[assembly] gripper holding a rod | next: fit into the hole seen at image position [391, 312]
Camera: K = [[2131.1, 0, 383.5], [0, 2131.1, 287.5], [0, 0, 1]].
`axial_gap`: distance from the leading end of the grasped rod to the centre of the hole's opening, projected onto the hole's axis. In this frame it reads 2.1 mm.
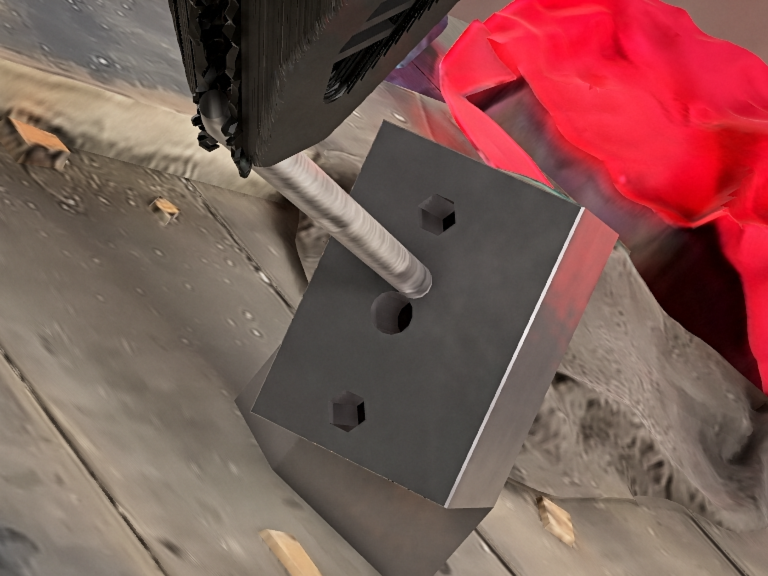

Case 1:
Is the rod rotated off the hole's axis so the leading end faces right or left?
left
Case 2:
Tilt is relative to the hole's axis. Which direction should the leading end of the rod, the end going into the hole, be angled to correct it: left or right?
right
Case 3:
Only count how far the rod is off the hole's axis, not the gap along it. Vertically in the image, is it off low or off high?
High
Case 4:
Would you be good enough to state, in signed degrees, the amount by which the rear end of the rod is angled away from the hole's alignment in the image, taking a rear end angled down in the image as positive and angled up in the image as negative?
-5°
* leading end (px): (414, 280)
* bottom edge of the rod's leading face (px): (414, 298)
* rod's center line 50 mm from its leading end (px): (354, 227)
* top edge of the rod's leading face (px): (414, 263)
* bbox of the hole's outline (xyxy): [370, 291, 412, 334]
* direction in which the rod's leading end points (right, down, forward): [0.21, 0.17, 0.96]
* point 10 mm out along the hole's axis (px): (377, 308)
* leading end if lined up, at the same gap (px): (388, 311)
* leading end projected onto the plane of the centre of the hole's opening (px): (416, 281)
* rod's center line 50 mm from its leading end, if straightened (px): (342, 251)
